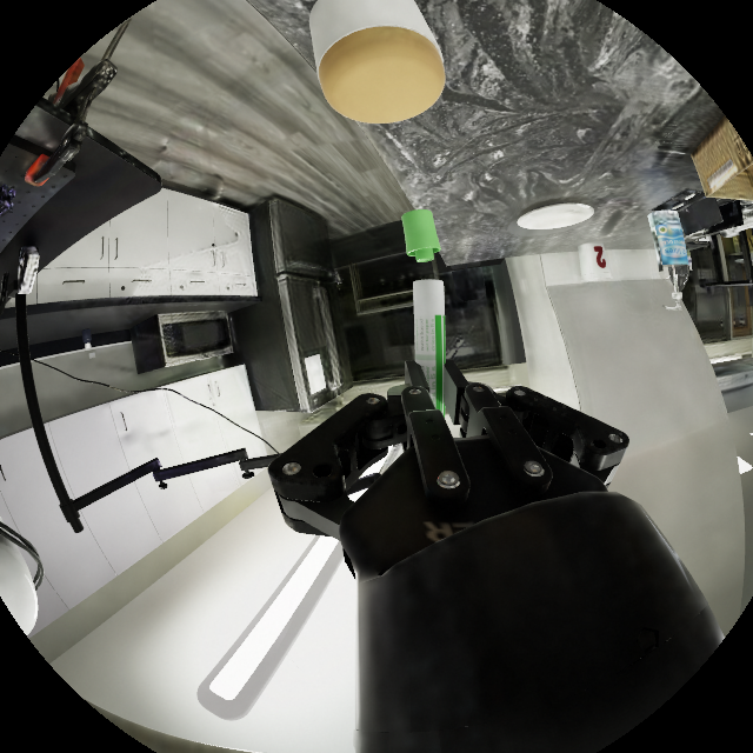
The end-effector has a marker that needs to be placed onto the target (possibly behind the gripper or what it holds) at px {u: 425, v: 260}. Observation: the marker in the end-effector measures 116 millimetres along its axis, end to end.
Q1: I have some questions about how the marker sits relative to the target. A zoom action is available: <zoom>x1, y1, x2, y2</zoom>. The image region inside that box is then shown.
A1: <zoom>370, 230, 490, 350</zoom>
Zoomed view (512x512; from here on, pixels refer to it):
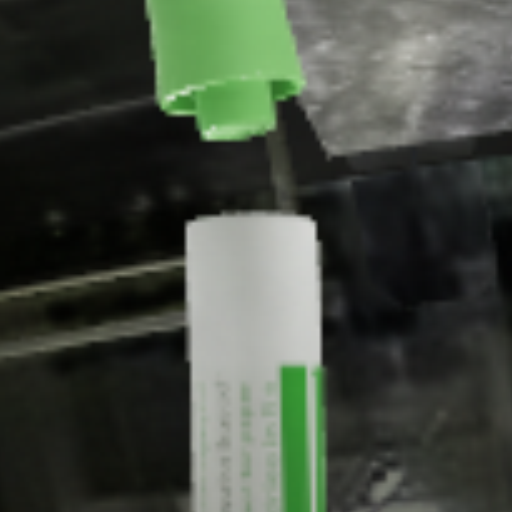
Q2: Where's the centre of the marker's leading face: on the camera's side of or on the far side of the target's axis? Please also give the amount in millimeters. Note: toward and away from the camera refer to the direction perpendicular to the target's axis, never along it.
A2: Can't tell exactly from this view: probably between 1.0 mm to the camera's side and 13.0 mm to the far side. A closer look or another angle would help.
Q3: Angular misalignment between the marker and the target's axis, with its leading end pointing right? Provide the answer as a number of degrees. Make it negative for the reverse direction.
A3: +7.1
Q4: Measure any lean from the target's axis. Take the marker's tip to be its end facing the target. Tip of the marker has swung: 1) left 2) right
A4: 2
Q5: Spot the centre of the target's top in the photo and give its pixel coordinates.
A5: (239, 132)
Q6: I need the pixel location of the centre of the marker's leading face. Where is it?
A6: (250, 221)
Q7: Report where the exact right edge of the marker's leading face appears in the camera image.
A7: (315, 220)
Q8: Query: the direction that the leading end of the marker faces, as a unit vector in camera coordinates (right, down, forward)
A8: [-0.04, -0.99, -0.17]
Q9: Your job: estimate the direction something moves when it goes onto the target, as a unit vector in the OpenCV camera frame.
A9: [-0.16, -0.97, -0.15]
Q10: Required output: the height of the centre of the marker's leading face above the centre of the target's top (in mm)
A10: 11.1 mm
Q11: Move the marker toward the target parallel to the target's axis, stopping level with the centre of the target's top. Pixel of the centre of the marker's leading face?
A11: (235, 139)
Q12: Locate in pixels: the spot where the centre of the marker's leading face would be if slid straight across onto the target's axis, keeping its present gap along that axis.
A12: (254, 216)
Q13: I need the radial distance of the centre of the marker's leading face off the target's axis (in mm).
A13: 4.8 mm
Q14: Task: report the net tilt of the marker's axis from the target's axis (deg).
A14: 7.2 degrees
